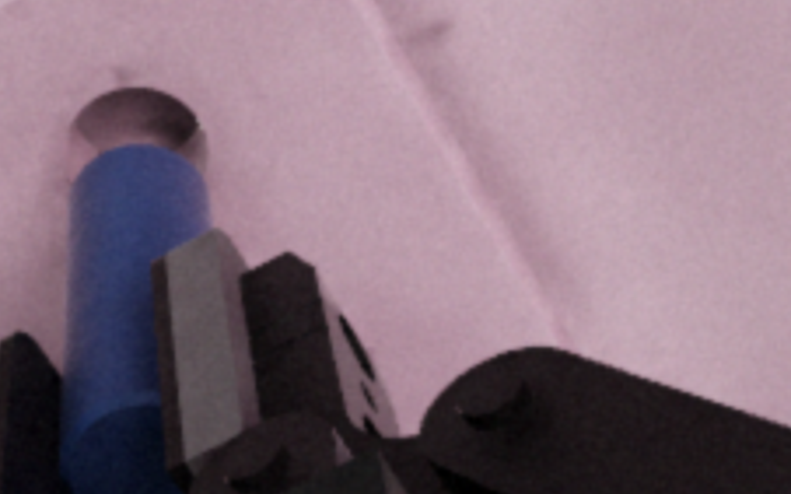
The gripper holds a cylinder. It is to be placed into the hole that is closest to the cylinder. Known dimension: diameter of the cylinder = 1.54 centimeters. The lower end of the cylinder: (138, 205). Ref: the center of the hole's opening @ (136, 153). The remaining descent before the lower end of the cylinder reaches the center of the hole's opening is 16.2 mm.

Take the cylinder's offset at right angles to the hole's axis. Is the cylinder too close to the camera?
Yes.
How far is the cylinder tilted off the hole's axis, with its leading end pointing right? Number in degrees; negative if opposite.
-1.3
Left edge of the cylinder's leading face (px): (66, 205)
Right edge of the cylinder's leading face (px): (211, 205)
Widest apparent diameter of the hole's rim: 141 px
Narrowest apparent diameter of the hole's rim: 127 px
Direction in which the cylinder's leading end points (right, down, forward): [0.00, -0.49, 0.87]
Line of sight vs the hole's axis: 26.1°
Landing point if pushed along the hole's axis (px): (139, 139)
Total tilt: 1.5°
